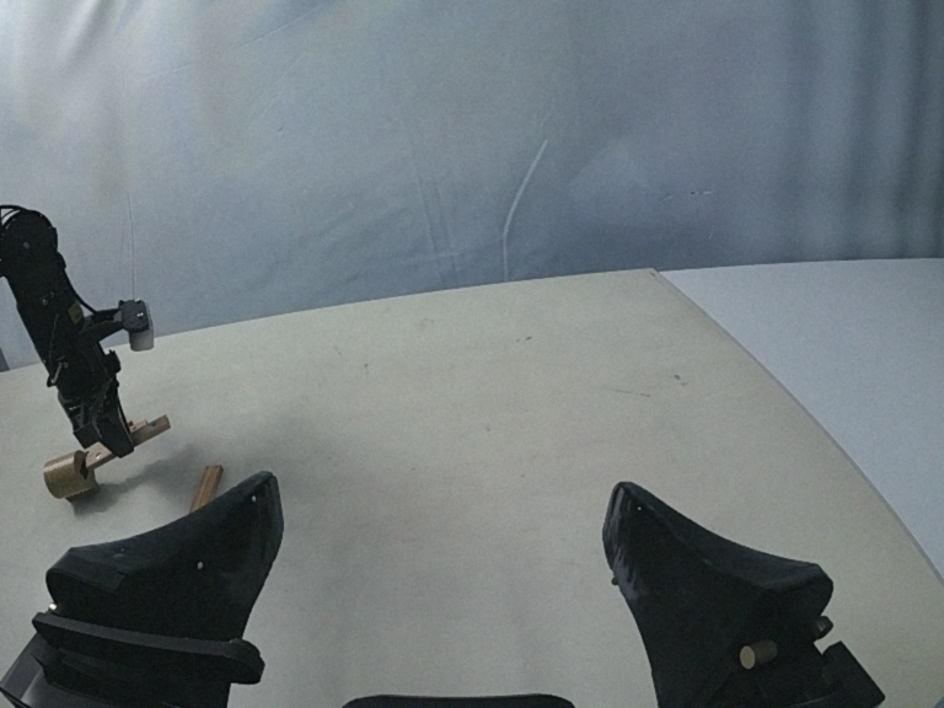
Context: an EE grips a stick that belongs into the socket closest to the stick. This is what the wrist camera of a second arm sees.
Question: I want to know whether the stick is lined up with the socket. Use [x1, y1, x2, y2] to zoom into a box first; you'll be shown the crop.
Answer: [10, 420, 140, 550]
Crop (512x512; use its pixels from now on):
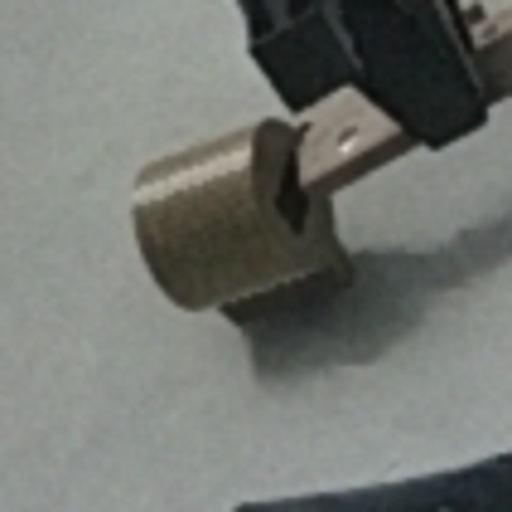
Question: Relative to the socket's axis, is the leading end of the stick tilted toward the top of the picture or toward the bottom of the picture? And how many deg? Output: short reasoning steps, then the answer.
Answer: Leading end at (305, 176)
50 mm back along its center line: (445, 97)
If it were straight, that would be at (444, 125)
The difference has a component of 25.8 px toward the top of the picture
At about 3.85 px/mm, that's 25.8 / 3.85 = 6.7 mm
Its tail end leans asin(6.7 / 50) = 8° that way, so its leading end points toward the bottom of the picture
=> down, 8°
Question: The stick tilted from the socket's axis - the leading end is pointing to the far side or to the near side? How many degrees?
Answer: near side, 12°
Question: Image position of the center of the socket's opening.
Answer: (294, 193)
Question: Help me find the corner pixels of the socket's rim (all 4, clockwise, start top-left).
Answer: (290, 147), (314, 182), (299, 240), (274, 204)
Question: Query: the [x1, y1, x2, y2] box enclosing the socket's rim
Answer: [274, 147, 314, 240]
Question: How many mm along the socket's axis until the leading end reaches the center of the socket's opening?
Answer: 5.0 mm
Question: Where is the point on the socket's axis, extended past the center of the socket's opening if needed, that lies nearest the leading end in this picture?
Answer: (308, 188)
